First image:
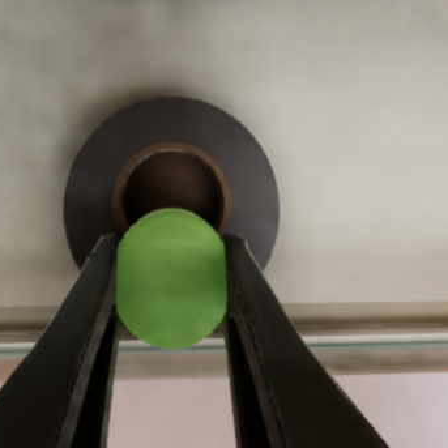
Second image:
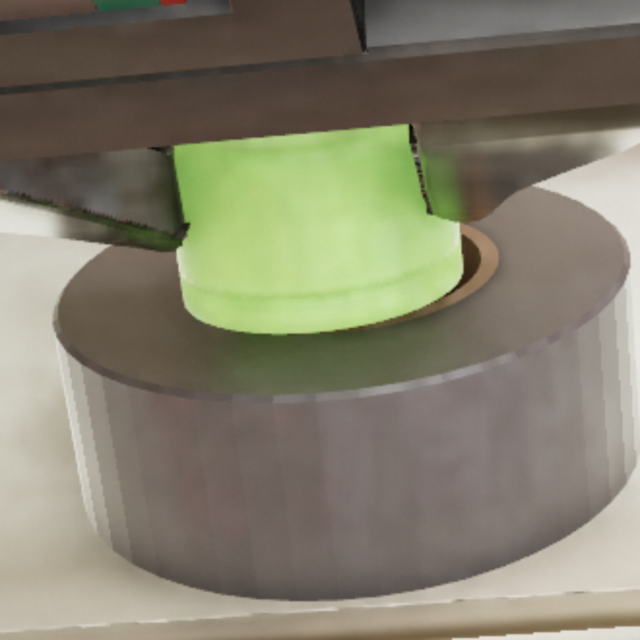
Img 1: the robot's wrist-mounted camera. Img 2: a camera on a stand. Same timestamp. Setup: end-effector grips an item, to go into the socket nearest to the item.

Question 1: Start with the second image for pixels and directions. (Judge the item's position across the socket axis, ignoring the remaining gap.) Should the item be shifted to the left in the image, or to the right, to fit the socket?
It should be shifted to the right.
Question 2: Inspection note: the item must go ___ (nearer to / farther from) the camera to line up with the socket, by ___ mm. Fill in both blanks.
Farther from, 16.0 mm
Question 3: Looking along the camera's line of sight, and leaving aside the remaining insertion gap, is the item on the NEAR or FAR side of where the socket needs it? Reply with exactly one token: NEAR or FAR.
NEAR
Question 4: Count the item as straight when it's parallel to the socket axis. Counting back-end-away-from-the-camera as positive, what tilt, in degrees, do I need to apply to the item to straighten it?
-3 degrees
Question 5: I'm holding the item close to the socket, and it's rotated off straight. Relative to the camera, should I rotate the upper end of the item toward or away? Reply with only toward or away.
toward
